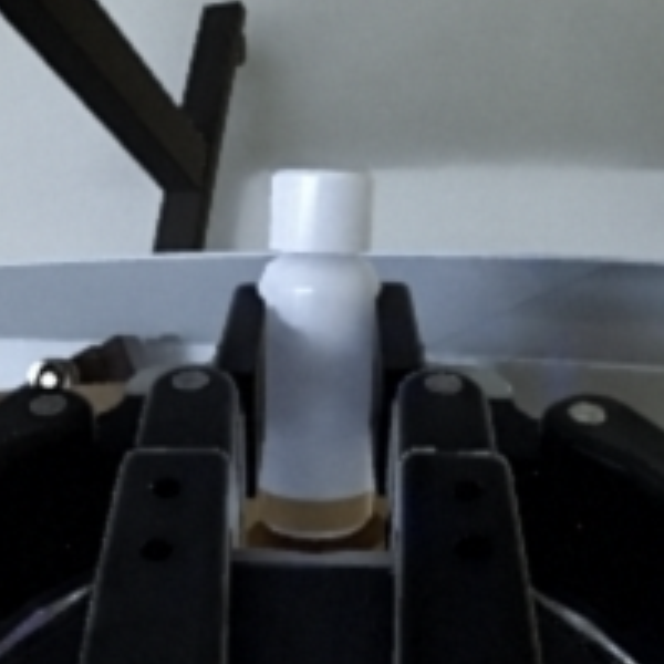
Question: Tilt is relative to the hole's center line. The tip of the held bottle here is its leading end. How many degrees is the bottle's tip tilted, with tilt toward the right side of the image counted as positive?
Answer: -7°
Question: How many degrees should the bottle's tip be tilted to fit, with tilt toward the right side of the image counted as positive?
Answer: 7°
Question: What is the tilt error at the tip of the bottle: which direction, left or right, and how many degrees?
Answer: Left, 7°
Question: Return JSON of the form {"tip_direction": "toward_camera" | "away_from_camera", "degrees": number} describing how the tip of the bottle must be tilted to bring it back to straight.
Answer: {"tip_direction": "away_from_camera", "degrees": 4}
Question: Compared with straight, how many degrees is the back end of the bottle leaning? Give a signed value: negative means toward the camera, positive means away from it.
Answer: +4°
